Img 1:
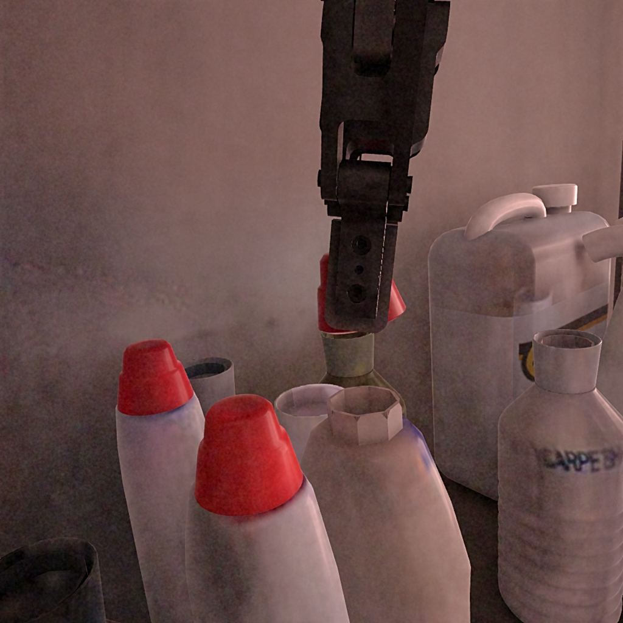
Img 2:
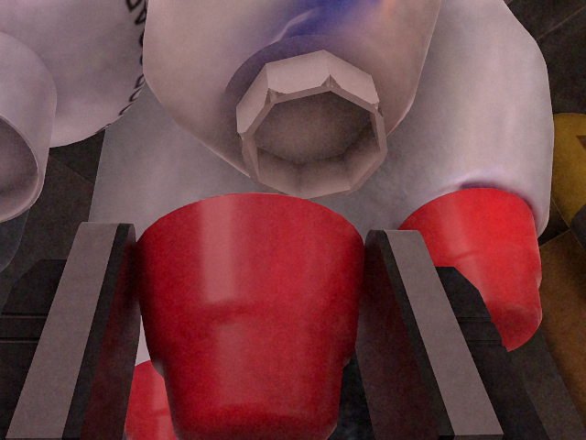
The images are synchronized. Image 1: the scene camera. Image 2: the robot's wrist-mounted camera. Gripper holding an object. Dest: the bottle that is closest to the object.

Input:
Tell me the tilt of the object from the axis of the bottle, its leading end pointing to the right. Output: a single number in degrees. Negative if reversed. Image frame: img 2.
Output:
2
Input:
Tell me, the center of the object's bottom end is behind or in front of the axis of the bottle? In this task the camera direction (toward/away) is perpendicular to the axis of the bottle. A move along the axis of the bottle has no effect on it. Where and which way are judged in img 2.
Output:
In front
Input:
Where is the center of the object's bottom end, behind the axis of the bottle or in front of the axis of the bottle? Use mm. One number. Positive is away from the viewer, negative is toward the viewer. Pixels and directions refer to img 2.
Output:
-3
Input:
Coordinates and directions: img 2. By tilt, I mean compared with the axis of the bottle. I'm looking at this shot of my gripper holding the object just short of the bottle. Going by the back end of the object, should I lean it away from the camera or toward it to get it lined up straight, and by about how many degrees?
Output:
Toward the camera, 9°
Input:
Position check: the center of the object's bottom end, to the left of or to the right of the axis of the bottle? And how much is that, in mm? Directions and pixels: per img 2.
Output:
13 mm left
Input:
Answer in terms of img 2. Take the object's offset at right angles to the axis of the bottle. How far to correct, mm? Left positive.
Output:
-13 mm
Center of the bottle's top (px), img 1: [363, 399]
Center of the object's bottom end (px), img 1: [362, 319]
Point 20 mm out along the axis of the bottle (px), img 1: [359, 350]
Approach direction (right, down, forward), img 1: [0.09, 0.96, 0.26]
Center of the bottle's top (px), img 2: [315, 149]
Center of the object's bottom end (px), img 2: [250, 259]
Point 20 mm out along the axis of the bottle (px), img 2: [329, 224]
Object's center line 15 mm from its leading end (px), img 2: [253, 350]
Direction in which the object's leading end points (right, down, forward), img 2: [-0.07, -0.81, 0.59]
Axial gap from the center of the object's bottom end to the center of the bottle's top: 28 mm
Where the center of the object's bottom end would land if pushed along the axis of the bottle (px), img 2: [243, 146]
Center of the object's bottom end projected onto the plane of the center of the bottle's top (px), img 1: [366, 385]
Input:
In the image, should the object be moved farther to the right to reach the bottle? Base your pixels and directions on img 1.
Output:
No
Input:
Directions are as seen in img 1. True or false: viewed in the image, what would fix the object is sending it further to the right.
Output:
False
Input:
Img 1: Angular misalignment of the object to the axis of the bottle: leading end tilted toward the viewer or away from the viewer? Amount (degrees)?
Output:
1 deg toward
